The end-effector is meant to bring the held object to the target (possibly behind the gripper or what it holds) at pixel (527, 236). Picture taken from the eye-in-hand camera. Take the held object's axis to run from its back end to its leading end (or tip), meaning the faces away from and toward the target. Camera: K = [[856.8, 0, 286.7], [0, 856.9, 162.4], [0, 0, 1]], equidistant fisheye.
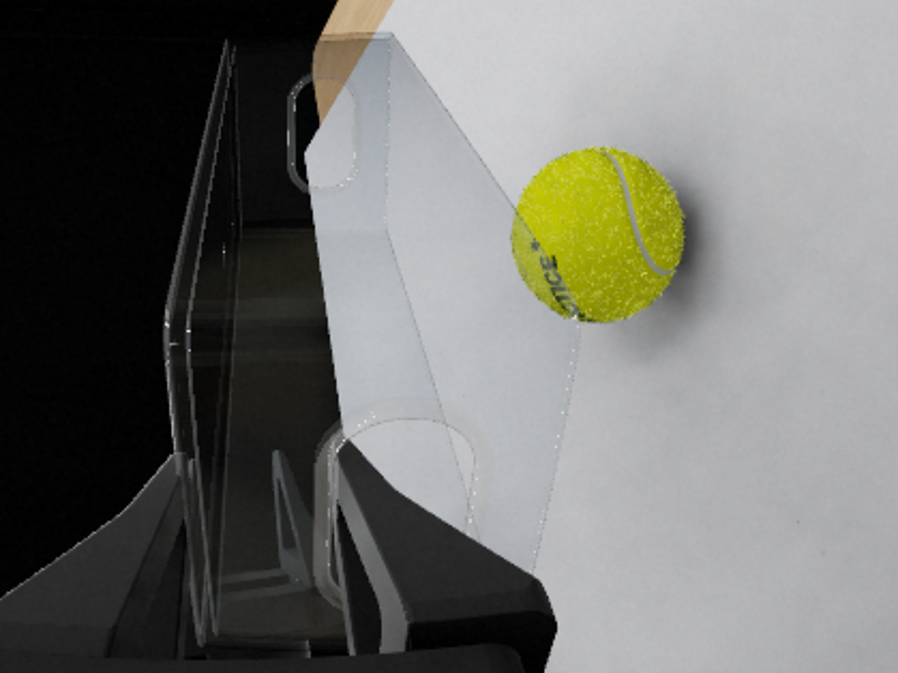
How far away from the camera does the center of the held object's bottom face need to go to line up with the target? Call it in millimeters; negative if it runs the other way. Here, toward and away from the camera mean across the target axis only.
10.5

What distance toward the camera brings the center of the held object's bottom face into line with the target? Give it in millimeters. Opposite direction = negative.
-10.5

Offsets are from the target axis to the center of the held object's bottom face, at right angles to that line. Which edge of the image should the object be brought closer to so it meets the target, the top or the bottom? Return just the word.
top

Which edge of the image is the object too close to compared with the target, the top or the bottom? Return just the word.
bottom

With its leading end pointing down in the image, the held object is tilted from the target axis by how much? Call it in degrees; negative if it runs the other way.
0

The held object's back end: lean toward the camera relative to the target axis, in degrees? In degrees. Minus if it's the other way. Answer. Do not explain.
-16

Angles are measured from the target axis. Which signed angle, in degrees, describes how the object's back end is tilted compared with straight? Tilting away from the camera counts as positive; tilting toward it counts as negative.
+16°

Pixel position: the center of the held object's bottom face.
(438, 249)

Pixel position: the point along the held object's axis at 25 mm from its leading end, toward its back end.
(363, 252)

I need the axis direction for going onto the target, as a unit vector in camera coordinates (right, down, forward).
[0.96, 0.02, 0.28]

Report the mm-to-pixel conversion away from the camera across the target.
1.5

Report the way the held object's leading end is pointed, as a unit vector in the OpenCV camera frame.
[1.00, -0.02, 0.02]

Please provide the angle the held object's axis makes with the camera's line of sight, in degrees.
79

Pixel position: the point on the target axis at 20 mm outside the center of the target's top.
(479, 238)

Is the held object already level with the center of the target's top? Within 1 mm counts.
no

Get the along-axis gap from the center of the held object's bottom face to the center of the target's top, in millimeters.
41.1

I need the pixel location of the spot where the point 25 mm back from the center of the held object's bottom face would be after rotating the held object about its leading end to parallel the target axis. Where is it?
(368, 251)

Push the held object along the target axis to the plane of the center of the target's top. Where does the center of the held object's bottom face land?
(543, 246)
